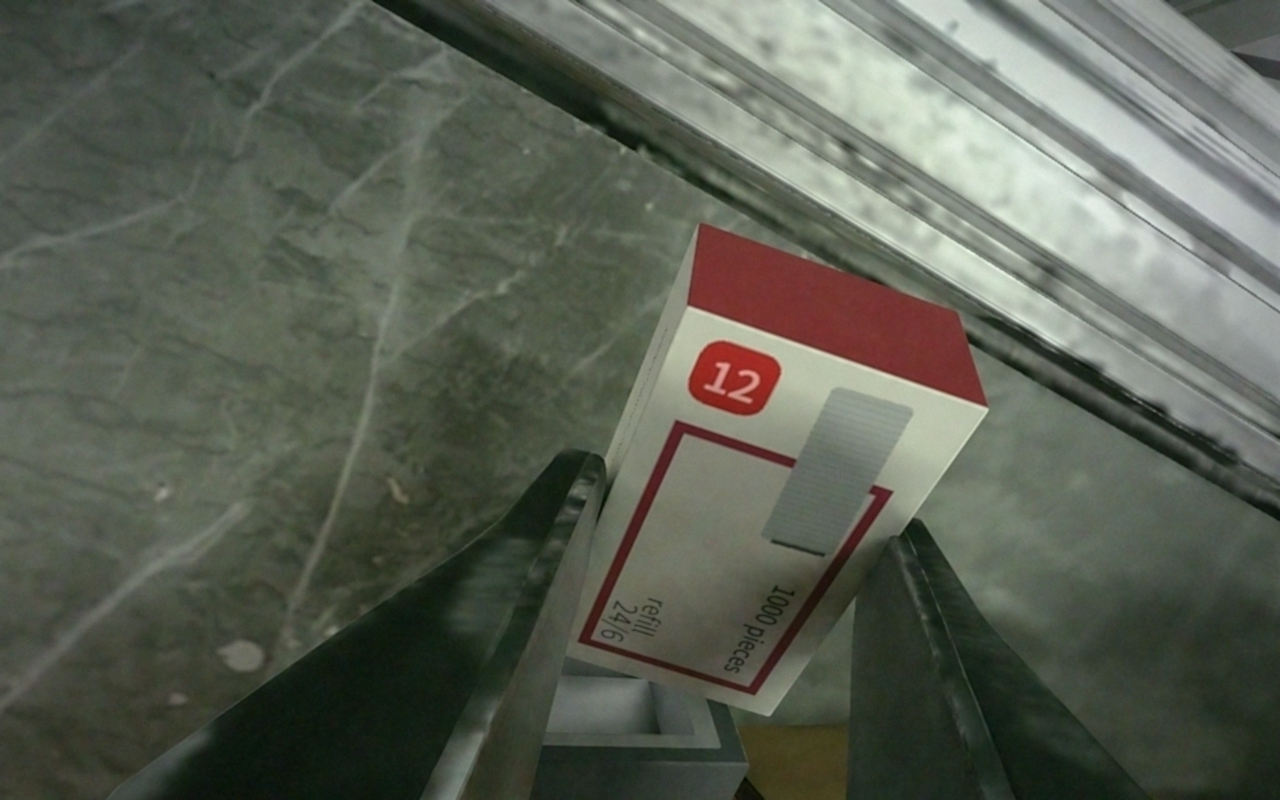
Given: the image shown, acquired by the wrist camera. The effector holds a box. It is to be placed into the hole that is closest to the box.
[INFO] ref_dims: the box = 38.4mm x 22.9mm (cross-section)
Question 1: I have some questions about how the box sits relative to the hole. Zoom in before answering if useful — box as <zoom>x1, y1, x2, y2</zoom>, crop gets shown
<zoom>310, 50, 1060, 800</zoom>
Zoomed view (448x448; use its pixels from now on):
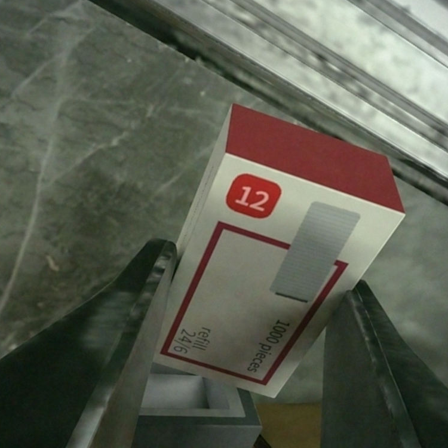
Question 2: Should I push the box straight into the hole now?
No. Swing the box's tail end 3 degrees to the left and 7 degrees further from the camera, pivoting on its leading end. Roll it 17 degrees anticlockwise, as seen from its tail end. Move the box 10.3 mm to the left and 2.0 mm further from the camera. Then guide it straight in.
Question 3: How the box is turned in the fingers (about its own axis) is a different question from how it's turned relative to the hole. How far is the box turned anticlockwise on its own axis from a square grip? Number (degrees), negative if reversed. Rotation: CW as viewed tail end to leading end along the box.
1
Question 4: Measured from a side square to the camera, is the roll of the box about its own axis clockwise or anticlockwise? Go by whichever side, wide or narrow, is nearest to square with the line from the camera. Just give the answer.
Anticlockwise
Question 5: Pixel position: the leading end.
[212, 345]
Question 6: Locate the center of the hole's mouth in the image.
[162, 375]
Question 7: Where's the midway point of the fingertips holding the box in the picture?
[247, 306]
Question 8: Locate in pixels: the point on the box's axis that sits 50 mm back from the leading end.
[280, 216]
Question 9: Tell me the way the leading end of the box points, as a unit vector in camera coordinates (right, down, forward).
[-0.30, 0.75, 0.59]
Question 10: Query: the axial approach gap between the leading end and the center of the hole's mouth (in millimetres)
20.6 mm
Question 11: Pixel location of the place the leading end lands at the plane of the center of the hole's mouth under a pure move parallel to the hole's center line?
[191, 393]
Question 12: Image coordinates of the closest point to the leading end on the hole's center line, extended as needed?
[180, 327]
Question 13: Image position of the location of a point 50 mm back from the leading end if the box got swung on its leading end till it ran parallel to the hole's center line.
[275, 199]
